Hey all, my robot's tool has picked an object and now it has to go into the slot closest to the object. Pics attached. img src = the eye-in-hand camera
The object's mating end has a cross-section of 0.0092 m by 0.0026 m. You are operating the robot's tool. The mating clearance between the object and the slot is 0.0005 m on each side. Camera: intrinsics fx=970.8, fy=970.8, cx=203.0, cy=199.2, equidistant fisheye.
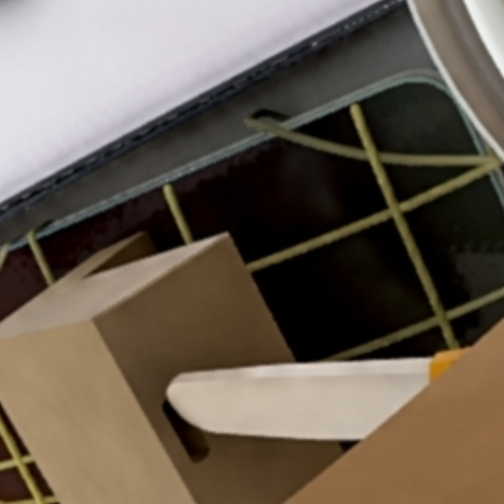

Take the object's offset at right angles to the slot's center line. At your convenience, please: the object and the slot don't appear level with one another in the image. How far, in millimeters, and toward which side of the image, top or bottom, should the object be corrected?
Toward the bottom, 3.5 mm
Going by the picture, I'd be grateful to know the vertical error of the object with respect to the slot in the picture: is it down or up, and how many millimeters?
Up, 3.5 mm
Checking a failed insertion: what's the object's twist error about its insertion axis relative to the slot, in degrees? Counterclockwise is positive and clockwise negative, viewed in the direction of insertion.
9°
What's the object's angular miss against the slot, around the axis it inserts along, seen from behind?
9 degrees counterclockwise
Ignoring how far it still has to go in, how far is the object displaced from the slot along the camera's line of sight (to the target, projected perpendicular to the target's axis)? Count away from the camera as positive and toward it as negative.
-5.0 mm
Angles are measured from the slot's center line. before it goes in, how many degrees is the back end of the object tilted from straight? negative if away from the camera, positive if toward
+3°
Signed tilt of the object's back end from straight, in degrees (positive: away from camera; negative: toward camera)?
-3°
